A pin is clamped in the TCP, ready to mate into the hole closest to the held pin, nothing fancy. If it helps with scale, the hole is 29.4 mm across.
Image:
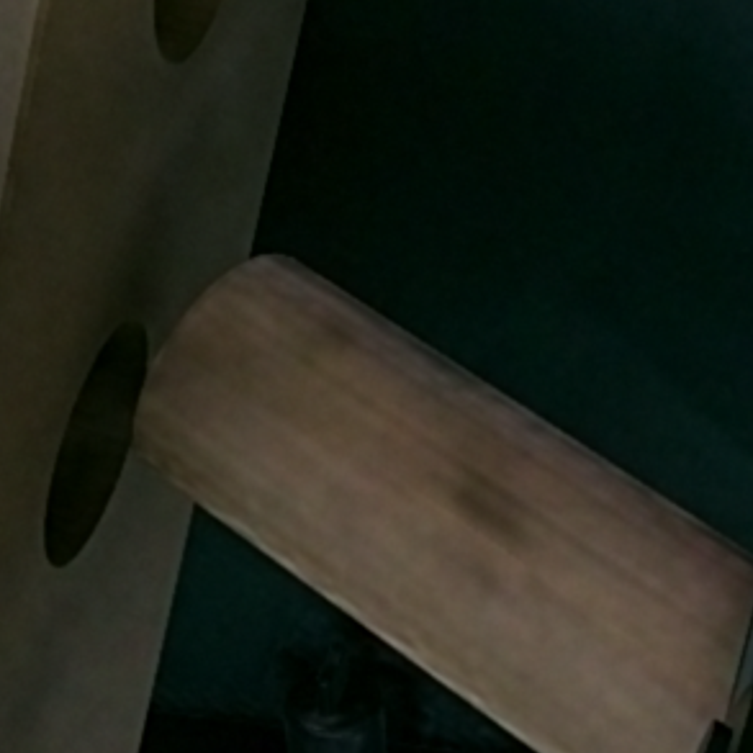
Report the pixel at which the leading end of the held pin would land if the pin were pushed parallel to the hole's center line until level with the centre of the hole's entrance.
(116, 328)

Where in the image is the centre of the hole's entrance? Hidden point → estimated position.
(98, 441)

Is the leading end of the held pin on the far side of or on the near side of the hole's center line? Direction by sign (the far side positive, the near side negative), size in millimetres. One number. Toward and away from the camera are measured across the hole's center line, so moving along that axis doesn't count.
-7.6

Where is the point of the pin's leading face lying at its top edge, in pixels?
(282, 251)

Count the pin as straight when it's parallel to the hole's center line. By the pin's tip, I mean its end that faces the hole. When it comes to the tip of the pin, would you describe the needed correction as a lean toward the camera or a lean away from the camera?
Toward

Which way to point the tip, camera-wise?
Toward the camera.

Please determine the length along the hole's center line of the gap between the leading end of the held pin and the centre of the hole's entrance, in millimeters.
11.6

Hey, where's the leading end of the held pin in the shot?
(214, 357)

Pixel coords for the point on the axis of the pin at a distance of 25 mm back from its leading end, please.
(394, 480)

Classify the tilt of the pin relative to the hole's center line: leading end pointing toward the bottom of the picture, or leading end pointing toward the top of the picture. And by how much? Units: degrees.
17 degrees up

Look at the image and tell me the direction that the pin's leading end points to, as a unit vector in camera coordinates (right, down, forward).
[-0.79, -0.49, 0.36]

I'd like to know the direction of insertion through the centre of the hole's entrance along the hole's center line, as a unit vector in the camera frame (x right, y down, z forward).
[-0.96, -0.27, 0.12]

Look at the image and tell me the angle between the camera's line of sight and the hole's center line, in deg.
75
